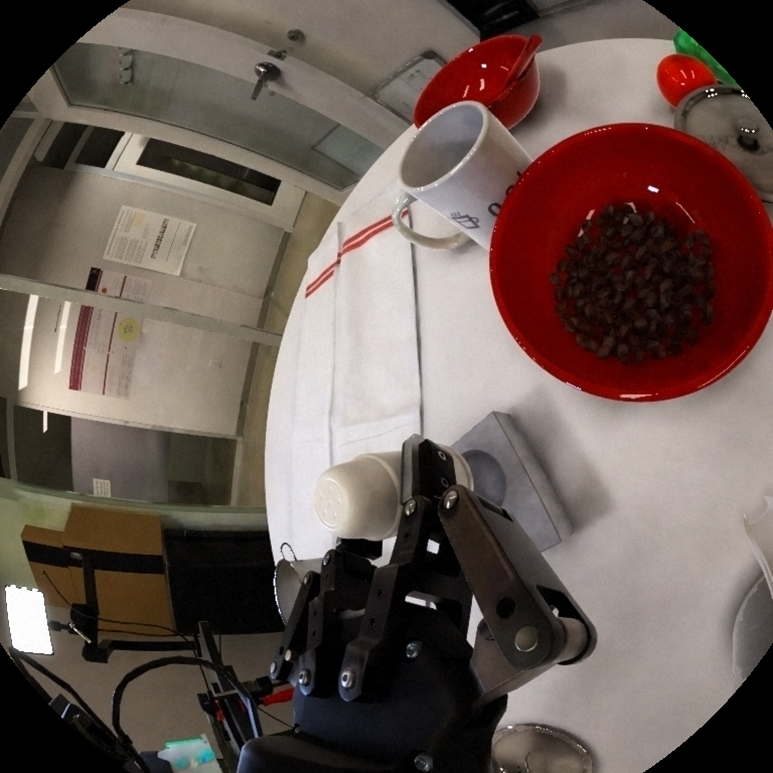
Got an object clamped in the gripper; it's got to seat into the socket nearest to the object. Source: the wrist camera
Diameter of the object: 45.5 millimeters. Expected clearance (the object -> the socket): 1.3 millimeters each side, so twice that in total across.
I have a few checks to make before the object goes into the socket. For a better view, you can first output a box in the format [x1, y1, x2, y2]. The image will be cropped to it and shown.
[250, 270, 600, 620]
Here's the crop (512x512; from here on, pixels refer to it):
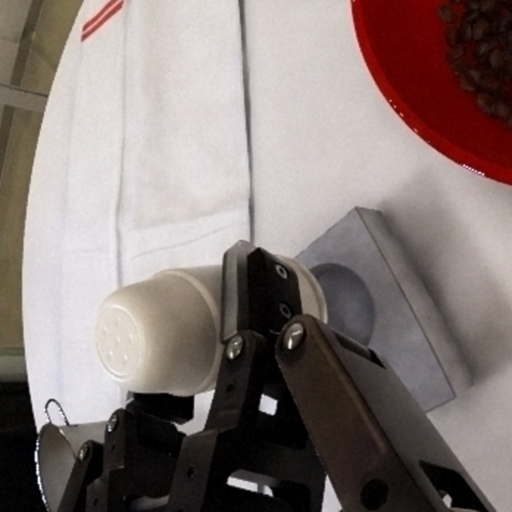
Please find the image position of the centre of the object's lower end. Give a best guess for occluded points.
(273, 314)
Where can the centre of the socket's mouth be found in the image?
(328, 316)
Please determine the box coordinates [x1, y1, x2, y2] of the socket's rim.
[287, 263, 374, 367]
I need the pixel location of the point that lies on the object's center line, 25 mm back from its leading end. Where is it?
(232, 322)
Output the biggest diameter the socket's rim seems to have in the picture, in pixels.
105
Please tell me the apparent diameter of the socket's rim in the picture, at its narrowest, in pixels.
87
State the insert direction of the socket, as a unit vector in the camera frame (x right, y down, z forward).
[0.77, 0.15, 0.62]
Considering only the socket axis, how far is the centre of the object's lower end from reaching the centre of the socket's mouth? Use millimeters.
43.1 mm
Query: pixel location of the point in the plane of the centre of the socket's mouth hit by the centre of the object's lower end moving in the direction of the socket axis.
(337, 307)
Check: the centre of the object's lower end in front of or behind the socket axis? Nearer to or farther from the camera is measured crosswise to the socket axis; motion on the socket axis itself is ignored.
in front
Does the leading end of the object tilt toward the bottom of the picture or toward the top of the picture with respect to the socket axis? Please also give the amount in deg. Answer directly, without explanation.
4 degrees up
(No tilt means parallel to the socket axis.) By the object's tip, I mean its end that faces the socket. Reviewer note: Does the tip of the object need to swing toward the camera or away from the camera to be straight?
The tip needs to swing 8° toward the camera.
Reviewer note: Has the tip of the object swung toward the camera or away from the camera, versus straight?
The tip has swung 8° away from the camera.
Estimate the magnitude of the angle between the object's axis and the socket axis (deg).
9
